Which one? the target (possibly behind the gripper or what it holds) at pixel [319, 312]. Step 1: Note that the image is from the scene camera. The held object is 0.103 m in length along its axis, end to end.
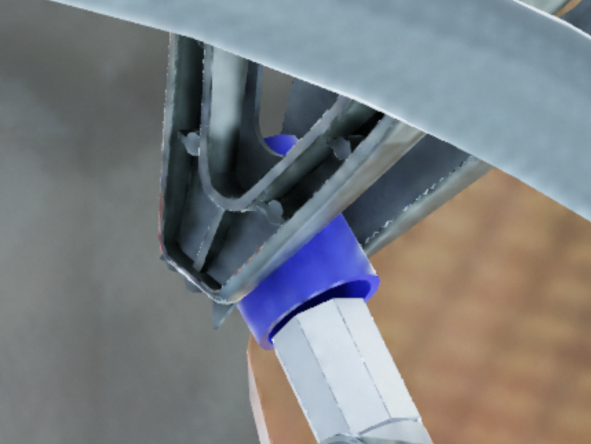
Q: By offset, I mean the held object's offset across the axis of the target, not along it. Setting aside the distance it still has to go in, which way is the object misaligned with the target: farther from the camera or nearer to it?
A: Nearer
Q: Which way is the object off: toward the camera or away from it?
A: Toward the camera, 1.3 mm.
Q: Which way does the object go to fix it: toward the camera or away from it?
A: Away from the camera, 1.3 mm.
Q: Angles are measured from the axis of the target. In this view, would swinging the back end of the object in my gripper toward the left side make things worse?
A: Yes
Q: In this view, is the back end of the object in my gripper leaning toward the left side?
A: Yes
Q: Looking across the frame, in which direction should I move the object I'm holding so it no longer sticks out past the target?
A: To the right.
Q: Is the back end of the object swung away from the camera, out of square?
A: No
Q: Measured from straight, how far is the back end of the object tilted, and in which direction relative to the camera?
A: 8°, toward the camera
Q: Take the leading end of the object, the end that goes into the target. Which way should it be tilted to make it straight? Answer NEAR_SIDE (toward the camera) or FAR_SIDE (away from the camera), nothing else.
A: NEAR_SIDE
